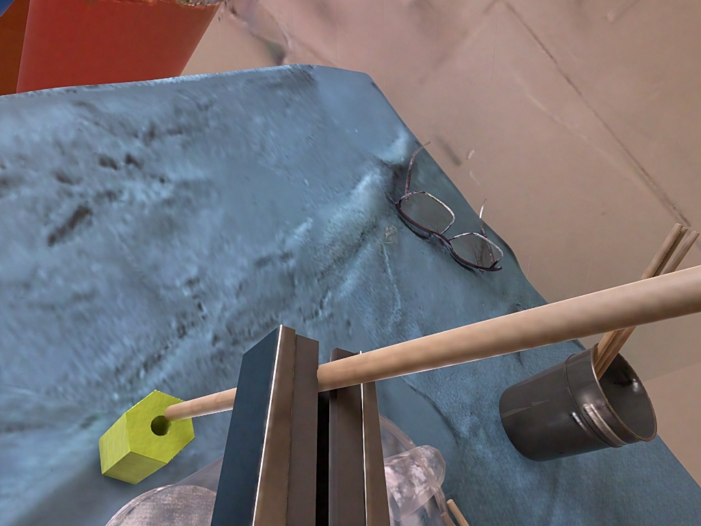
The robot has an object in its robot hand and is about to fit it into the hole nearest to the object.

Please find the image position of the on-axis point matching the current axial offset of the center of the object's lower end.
[166, 421]
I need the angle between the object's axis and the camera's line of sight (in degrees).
17°
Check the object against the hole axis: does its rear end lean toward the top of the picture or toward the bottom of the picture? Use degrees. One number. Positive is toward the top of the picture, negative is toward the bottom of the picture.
-12
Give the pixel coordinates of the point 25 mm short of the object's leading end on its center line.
[190, 409]
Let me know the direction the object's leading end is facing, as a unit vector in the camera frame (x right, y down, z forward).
[-0.59, 0.31, 0.75]
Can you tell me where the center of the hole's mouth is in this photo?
[161, 425]
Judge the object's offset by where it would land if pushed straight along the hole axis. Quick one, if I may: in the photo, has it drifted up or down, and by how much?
Up, 3.9 mm
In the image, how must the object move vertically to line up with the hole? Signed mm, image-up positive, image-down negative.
-3.9 mm
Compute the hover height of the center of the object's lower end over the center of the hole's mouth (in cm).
0.69 cm
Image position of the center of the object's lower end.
[171, 413]
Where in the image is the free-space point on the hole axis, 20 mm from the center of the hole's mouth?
[176, 412]
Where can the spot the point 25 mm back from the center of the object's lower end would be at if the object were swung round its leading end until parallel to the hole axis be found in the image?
[192, 396]
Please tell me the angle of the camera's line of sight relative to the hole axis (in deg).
23°
